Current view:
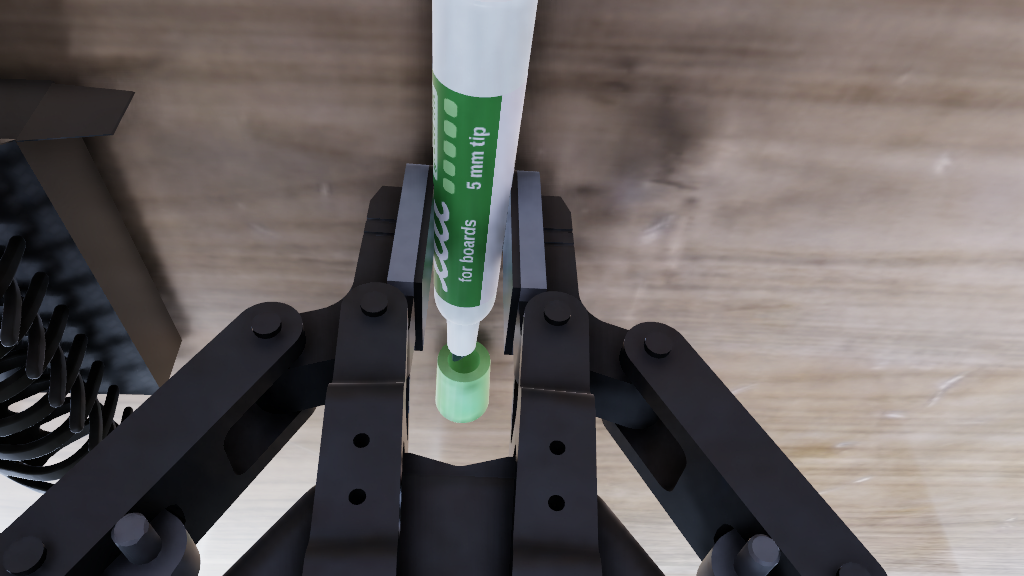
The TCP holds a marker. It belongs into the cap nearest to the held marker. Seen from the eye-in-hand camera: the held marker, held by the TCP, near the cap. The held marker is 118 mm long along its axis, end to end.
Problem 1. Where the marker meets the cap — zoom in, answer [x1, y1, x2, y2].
[390, 300, 510, 420]
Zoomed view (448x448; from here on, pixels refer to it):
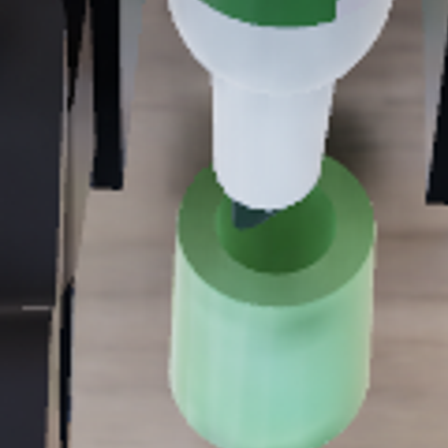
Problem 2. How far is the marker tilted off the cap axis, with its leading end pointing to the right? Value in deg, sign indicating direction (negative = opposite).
-1
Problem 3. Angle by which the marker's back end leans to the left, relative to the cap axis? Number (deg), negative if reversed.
-1
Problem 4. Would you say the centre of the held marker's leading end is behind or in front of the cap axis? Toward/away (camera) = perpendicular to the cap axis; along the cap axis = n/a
in front
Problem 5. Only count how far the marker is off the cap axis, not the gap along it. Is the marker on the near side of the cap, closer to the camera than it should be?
Yes
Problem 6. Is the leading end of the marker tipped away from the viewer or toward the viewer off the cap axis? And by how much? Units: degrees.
0°
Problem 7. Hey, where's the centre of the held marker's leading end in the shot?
(253, 220)
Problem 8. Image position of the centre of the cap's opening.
(276, 222)
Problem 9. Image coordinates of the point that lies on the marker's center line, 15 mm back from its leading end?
(260, 108)
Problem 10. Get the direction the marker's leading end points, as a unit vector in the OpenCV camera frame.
[-0.09, 0.62, 0.78]
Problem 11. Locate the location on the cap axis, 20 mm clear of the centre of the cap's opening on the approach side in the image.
(282, 71)
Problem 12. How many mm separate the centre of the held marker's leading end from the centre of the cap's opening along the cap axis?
3 mm
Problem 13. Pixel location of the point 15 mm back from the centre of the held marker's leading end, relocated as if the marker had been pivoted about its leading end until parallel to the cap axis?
(256, 107)
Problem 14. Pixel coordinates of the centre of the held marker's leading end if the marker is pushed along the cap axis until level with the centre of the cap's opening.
(252, 241)
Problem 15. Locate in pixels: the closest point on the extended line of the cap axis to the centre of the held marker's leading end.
(277, 201)
